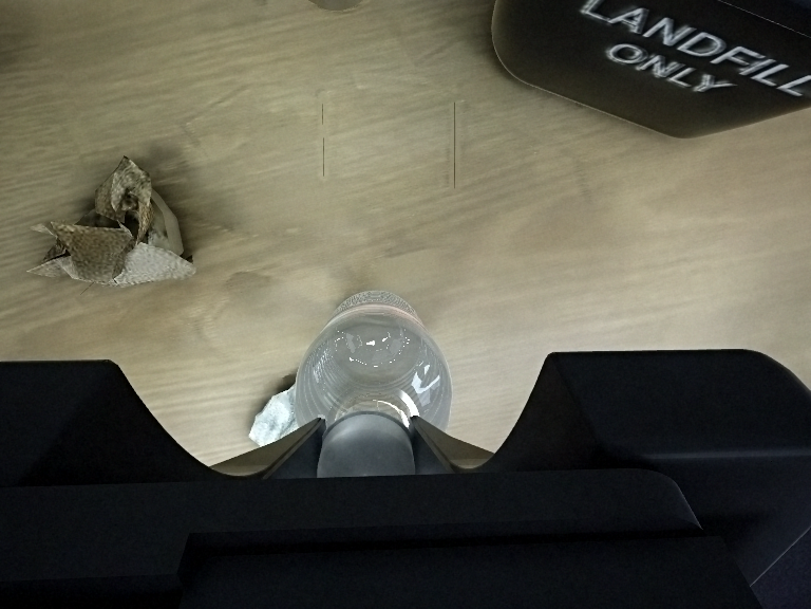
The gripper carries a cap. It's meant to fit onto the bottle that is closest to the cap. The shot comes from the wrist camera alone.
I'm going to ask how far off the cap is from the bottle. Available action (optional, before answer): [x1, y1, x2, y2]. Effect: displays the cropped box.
[280, 340, 450, 510]
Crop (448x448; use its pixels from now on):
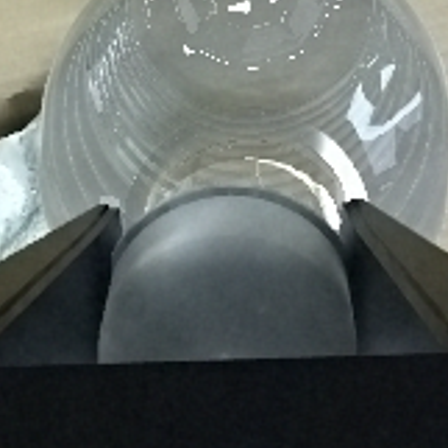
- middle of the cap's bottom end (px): (230, 306)
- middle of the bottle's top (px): (246, 268)
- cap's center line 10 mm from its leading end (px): (228, 352)
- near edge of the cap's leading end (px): (234, 181)
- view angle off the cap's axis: 27°
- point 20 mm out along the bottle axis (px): (245, 348)
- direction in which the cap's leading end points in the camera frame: [-0.06, -0.16, 0.99]
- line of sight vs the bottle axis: 22°
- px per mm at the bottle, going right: 8.8
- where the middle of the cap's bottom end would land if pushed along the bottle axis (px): (231, 289)
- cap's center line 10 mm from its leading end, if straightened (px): (228, 347)
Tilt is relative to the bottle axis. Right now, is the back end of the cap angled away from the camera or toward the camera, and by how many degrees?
Away from the camera, 3 degrees
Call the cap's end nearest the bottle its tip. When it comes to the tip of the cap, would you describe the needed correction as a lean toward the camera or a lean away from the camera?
Away
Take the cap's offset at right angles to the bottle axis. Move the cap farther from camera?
No
